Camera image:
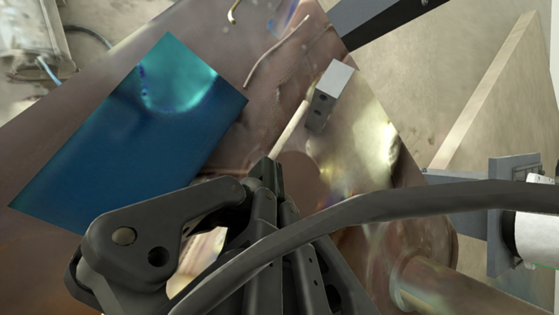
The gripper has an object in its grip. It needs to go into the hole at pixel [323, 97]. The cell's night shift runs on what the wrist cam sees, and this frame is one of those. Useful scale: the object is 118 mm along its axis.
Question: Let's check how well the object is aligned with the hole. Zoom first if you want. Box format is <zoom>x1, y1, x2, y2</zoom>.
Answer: <zoom>250, 60, 350, 160</zoom>
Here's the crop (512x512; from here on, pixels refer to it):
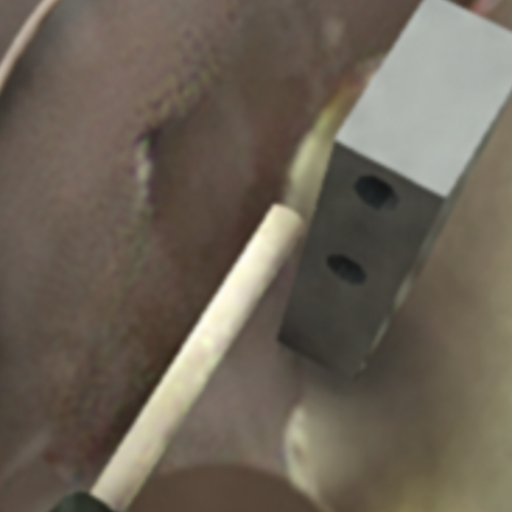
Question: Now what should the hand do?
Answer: Swing the object's back end 10 deg closer to the camera, pivoting on its leading end. Move the object 8.9 mm right and 5.4 mm farther from the camera. Then push it straight in.
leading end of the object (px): (289, 216)
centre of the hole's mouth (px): (375, 193)
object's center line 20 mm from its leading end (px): (214, 333)
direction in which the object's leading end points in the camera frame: [0.53, -0.84, 0.07]
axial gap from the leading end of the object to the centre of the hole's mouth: 14.0 mm
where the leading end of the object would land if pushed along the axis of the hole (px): (336, 143)
